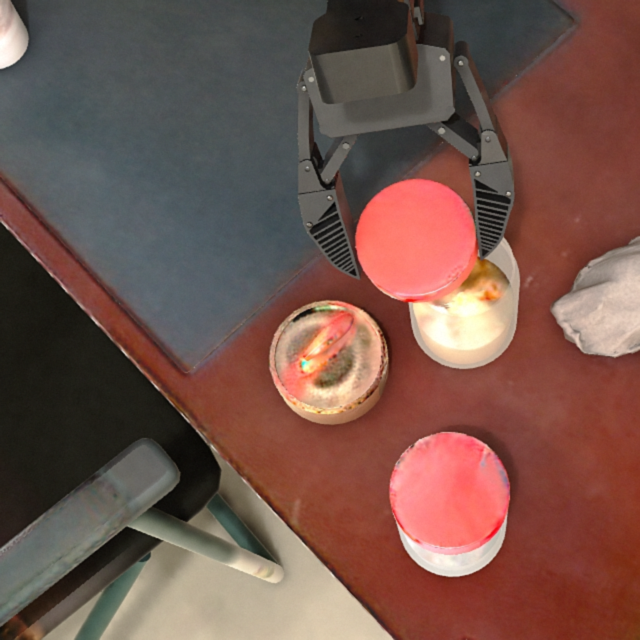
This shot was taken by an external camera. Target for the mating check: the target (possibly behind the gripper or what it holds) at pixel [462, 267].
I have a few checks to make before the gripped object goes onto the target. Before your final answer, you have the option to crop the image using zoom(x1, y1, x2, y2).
zoom(290, 120, 590, 420)
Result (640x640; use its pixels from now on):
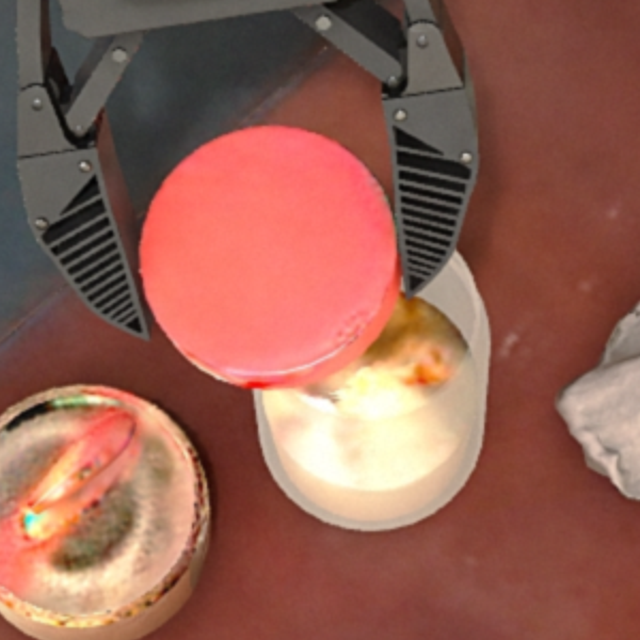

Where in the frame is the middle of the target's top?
(367, 314)

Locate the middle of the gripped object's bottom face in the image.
(274, 263)

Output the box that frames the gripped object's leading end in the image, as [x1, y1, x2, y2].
[147, 139, 403, 389]

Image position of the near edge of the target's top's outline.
(375, 420)

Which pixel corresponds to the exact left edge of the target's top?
(255, 321)

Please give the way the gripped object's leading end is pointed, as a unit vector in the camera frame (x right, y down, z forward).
[0.19, 0.19, 0.96]

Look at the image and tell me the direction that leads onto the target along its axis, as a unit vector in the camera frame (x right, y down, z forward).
[0.10, 0.31, 0.94]

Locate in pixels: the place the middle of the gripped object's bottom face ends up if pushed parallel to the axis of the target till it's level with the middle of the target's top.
(278, 303)

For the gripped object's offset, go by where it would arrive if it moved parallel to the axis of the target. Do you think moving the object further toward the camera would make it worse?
No

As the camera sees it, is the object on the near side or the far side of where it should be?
the far side

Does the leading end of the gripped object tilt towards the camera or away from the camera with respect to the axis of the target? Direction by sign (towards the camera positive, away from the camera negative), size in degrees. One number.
-6.7

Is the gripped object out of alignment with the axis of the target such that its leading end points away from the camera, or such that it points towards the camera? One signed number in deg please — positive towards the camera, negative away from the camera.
-6.7

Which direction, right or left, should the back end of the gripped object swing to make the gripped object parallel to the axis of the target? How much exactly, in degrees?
5.6° right

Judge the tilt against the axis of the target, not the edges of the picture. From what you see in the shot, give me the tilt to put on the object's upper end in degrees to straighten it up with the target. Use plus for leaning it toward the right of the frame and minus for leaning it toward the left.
5.6°
